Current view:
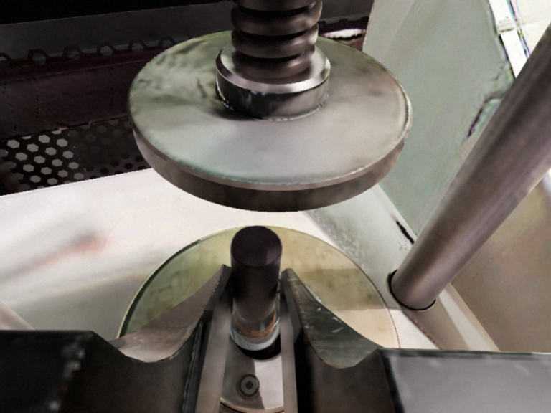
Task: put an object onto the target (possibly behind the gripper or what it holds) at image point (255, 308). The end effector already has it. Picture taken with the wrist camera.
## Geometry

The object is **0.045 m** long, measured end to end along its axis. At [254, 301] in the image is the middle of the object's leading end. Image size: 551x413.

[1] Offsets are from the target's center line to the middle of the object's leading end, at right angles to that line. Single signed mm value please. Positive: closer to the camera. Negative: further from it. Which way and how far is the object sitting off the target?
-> -2.2
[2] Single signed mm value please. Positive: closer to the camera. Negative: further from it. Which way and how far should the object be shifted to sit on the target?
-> 2.2
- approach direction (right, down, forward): [-0.05, 0.65, 0.76]
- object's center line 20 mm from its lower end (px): [255, 280]
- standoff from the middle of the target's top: 2.3 mm
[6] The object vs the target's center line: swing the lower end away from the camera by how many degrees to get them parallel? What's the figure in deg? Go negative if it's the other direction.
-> -1
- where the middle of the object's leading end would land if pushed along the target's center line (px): [254, 304]
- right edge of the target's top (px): [282, 308]
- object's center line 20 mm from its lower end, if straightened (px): [255, 279]
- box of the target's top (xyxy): [227, 284, 282, 336]
